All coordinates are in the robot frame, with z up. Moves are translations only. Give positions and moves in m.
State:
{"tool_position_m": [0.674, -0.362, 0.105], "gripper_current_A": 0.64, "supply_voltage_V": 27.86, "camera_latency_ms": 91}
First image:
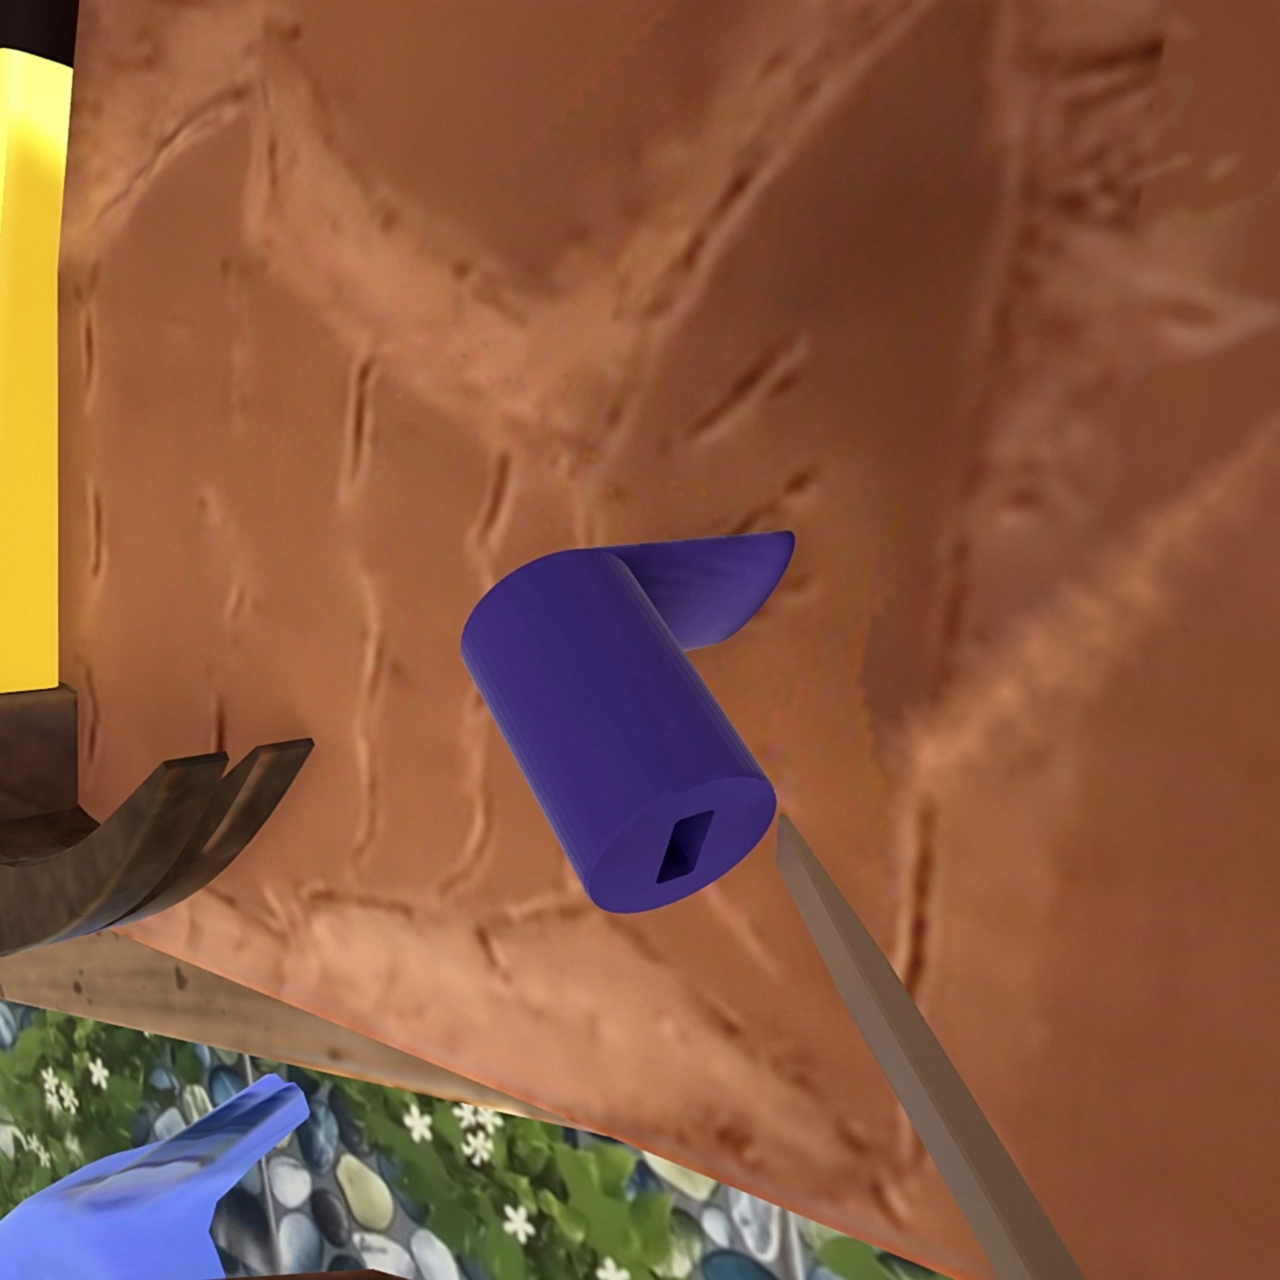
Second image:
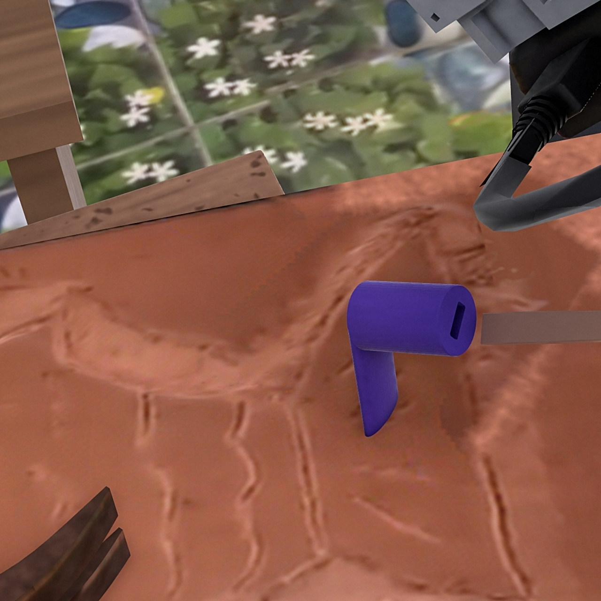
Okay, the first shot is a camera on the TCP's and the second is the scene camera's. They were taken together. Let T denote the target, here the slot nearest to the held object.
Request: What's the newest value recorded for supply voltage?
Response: 27.86 V
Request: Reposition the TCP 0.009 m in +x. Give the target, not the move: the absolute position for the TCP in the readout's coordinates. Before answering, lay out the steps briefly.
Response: Now at [0.674, -0.362, 0.105]
Move by [0.009, 0.000, 0.000]
x: 0.674 + 0.009 = 0.683
y: -0.362 + 0.000 = -0.362
z: 0.105 + 0.000 = 0.105
So: [0.683, -0.362, 0.105]
